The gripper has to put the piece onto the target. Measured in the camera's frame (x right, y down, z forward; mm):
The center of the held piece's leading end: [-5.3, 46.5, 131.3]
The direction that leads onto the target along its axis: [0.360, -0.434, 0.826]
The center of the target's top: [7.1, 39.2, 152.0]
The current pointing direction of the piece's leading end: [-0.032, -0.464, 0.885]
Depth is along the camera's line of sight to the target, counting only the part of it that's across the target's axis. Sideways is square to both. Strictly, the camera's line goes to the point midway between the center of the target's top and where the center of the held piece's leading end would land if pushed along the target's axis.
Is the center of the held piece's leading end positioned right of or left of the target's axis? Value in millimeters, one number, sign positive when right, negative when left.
-4.6
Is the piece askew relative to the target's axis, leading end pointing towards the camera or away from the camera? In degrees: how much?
Away, 8°
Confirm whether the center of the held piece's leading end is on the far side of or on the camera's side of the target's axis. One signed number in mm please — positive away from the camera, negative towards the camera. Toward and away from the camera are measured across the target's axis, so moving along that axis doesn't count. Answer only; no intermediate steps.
-1.7
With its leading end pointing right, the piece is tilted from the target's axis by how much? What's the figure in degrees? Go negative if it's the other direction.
-22
